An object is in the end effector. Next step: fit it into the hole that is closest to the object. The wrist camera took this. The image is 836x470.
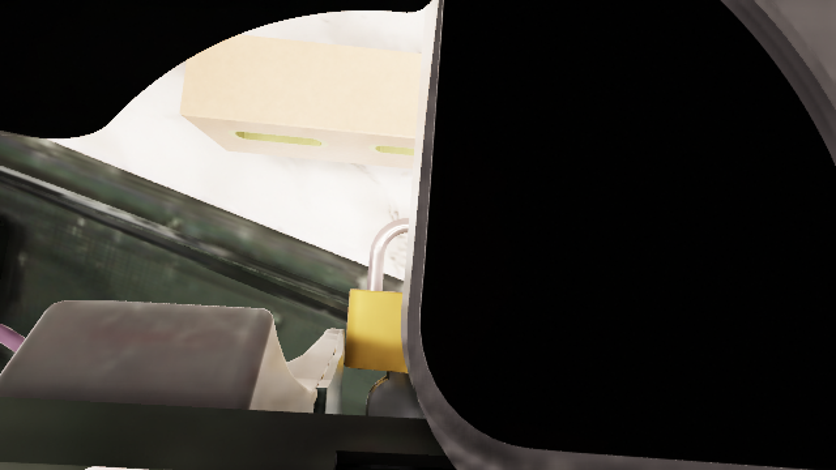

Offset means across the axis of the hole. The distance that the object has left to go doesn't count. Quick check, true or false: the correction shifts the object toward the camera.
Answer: False

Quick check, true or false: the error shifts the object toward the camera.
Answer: True

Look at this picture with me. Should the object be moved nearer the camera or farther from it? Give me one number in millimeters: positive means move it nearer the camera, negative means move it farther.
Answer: -11.4 mm
